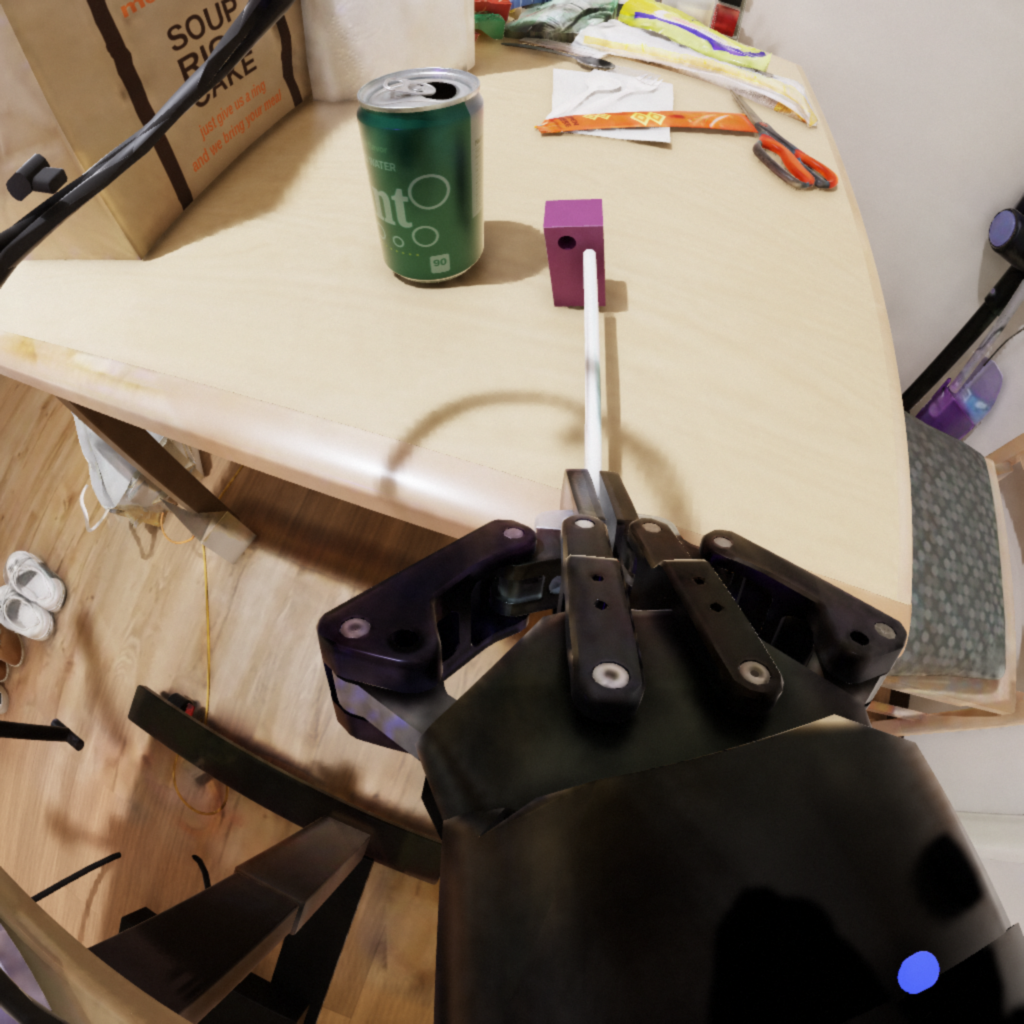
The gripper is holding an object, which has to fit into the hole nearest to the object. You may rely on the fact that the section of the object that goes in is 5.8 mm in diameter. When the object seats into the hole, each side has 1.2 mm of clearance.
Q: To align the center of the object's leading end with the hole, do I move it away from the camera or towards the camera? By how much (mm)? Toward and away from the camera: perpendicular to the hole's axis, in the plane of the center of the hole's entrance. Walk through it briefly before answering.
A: Leading end at [589, 254], hole at [566, 242]
Gap along the axis ≈ 3.9 mm
Pushed straight in, it lands at [589, 248]
Its miss has a component of 5.2 px away from the camera
Scale that way ≈ 1.65 px/mm
Offset = 5.2 / 1.65 = 3.2 mm
Answer: 3.2 mm towards
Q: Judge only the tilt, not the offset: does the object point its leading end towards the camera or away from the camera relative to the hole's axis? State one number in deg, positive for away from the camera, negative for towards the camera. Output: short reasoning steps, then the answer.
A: If it were straight, the object would be seen about 39° from end-on
It's seen about 39° from end-on
Its back end leans 39 - 39 = 0°
Answer: 0
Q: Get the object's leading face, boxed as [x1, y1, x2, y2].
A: [583, 249, 595, 258]
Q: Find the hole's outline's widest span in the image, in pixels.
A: 18
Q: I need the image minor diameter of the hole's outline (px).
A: 14
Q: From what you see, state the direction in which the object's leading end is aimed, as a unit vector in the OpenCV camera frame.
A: [0.07, -0.92, 0.38]
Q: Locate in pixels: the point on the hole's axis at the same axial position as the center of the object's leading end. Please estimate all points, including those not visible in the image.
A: [566, 248]
